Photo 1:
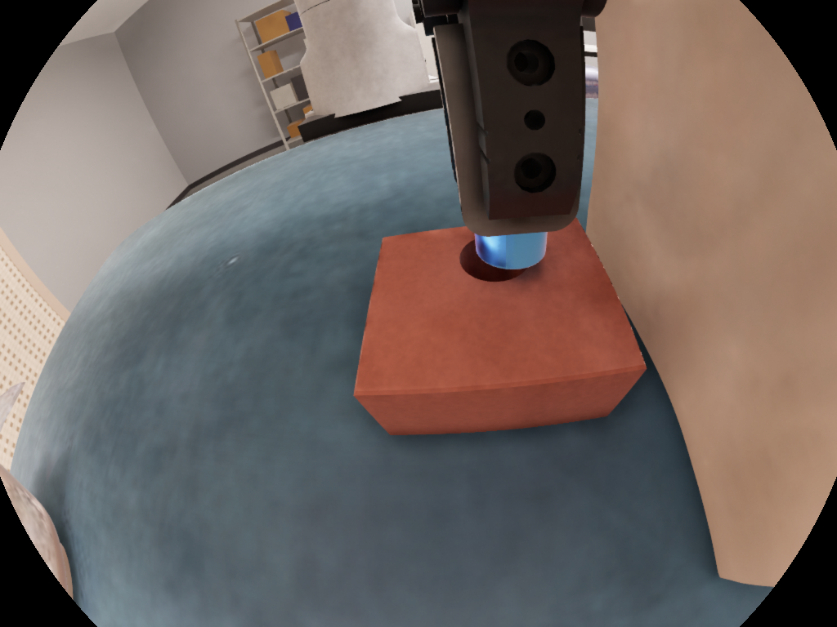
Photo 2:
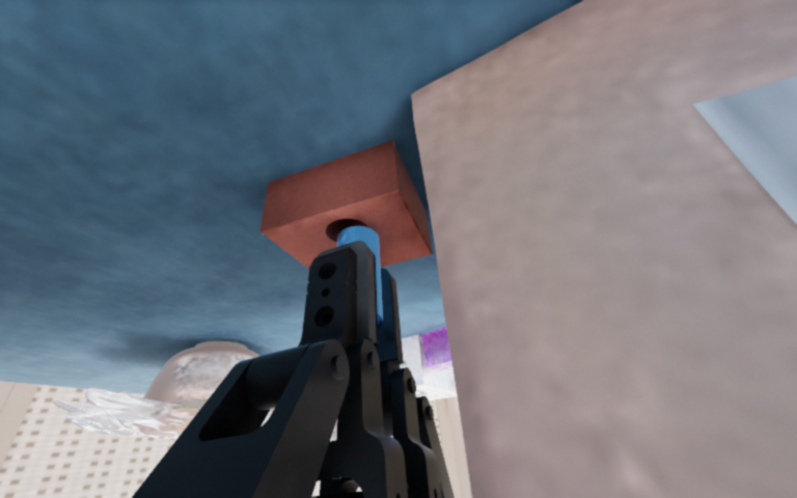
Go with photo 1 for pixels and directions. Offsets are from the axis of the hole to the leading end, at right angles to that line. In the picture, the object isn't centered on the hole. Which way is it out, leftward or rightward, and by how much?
Rightward, 4 mm

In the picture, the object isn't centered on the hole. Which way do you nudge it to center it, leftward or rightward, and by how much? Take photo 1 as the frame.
Leftward, 4 mm

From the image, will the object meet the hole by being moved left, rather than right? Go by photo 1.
Yes

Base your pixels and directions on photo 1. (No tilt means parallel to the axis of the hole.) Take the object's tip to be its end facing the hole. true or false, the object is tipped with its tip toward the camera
true

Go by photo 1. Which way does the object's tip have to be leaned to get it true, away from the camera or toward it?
Away

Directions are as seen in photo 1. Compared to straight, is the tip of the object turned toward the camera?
Yes

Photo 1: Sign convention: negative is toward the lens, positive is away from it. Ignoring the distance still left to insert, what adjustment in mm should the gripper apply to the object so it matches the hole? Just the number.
1

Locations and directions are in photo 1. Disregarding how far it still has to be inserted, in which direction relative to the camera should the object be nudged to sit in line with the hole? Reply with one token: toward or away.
away

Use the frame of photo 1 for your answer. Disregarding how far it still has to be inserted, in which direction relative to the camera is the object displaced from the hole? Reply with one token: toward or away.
toward
